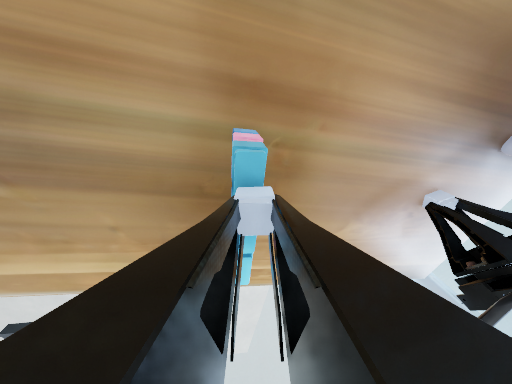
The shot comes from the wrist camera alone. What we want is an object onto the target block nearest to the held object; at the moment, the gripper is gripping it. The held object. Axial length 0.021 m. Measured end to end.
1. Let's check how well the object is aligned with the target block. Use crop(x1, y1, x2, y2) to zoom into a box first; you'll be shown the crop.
crop(210, 120, 350, 260)
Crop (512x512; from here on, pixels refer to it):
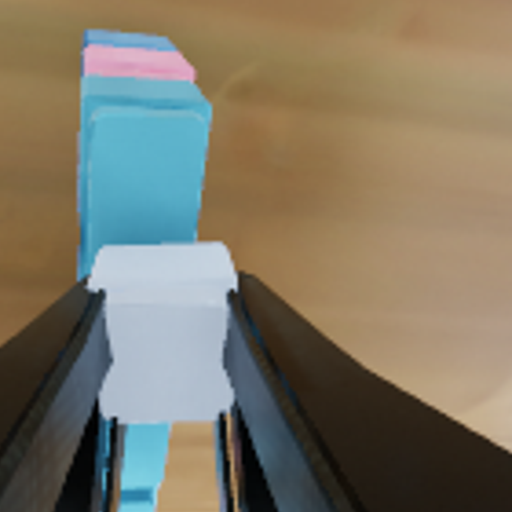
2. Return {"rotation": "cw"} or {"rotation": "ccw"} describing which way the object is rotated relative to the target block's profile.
{"rotation": "ccw"}
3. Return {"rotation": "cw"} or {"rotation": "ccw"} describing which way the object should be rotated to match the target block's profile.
{"rotation": "cw"}
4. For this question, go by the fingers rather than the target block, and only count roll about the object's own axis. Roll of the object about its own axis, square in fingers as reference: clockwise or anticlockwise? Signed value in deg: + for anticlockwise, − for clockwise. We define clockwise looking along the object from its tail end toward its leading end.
1
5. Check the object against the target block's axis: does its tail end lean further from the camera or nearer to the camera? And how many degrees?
12 degrees nearer
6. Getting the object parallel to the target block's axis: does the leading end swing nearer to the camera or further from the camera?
Nearer
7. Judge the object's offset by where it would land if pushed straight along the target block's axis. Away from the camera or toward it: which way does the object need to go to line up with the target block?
toward
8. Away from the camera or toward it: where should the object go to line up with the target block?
Toward it
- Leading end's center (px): (164,302)
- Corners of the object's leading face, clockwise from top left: (98,245), (226,242), (225,355), (106,358)
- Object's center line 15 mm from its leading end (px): (164,345)
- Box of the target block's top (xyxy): [85, 112, 211, 327]
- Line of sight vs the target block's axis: 27 degrees
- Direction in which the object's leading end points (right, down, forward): [-0.01, -0.33, 0.94]
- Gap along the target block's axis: 5.0 mm
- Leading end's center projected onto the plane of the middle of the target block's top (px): (160,286)
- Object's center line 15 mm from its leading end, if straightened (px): (177,361)
